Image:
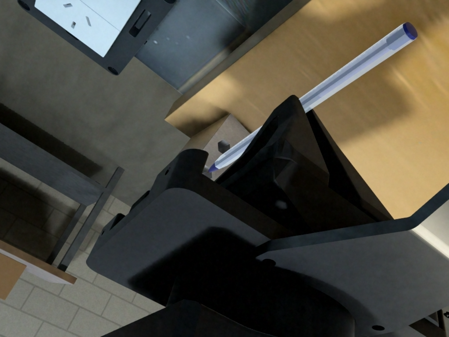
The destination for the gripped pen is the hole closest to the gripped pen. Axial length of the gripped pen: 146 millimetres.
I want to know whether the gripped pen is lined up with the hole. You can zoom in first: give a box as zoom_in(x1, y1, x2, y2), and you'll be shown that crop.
zoom_in(160, 130, 260, 230)
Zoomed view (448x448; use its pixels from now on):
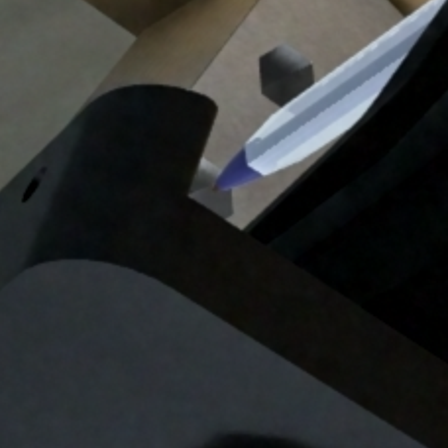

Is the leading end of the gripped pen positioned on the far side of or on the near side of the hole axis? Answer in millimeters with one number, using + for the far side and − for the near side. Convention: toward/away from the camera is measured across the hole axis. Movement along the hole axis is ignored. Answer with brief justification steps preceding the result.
Leading end at (214, 188), hole at (202, 193)
Gap along the axis ≈ 6.7 mm
Pushed straight in, it lands at (191, 198)
Its miss has a component of 12.8 px to the near side
Scale that way ≈ 5.73 px/mm
Offset = 12.8 / 5.73 = 2.2 mm
Answer: -2.2

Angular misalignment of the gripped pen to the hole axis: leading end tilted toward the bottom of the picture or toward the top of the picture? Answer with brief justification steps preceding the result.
Leading end at (214, 188)
30 mm back along its center line: (329, 108)
If it were straight, that would be at (331, 138)
The difference has a component of 28.2 px toward the top of the picture
At about 7.7 px/mm, that's 28.2 / 7.7 = 3.7 mm
Its tail end leans asin(3.7 / 30) = 7° that way, so its leading end points toward the bottom of the picture
Answer: Down

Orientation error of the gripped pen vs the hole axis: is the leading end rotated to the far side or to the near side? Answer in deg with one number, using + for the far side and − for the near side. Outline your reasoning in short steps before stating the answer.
If it were straight, the gripped pen would be seen about 34° from end-on
It's seen about 37° from end-on
Its tail end leans 37 - 34 = 3° to the far side, so its leading end points to the near side
Answer: -3

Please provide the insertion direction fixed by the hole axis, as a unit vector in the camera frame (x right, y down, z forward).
[-0.54, 0.23, 0.81]

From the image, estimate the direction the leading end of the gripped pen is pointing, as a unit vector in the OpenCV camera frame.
[-0.53, 0.35, 0.77]

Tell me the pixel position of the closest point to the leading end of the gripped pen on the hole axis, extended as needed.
(226, 183)
